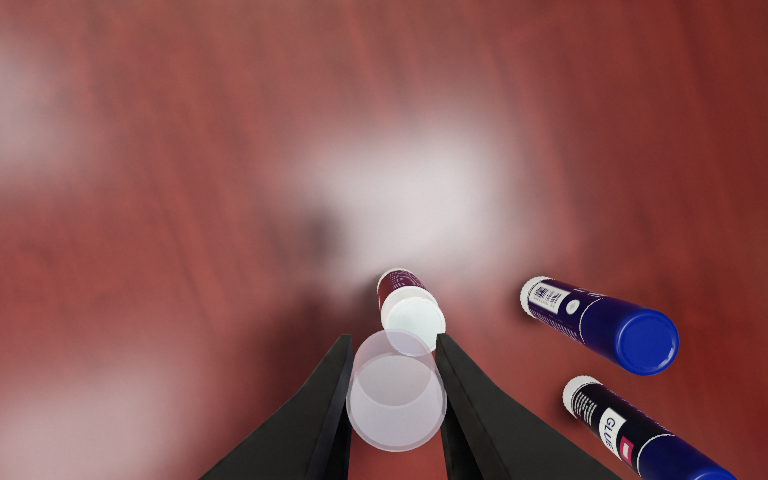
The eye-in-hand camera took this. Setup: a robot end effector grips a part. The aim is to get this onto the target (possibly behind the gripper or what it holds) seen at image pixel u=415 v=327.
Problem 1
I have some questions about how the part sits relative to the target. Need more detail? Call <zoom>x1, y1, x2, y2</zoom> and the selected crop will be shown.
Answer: <zoom>330, 260, 520, 450</zoom>
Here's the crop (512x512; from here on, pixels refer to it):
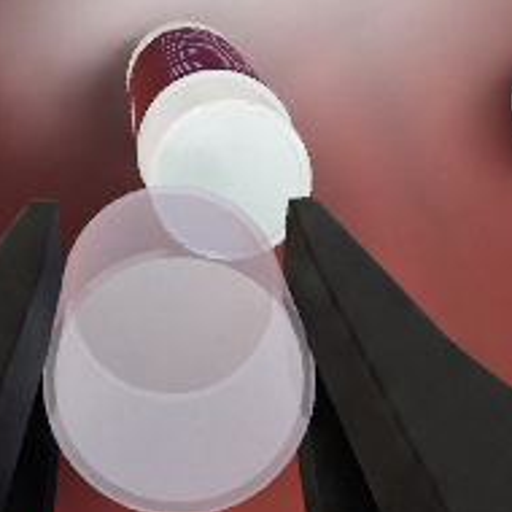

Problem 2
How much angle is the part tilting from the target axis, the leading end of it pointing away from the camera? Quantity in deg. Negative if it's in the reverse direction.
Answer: 1

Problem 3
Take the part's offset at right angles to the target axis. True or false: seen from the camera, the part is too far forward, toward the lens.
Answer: False

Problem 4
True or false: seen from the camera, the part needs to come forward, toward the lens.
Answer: True
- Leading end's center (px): (172, 293)
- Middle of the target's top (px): (230, 180)
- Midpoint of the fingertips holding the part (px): (172, 243)
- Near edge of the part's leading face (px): (140, 188)
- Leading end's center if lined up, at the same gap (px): (256, 238)
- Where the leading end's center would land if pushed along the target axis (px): (160, 226)
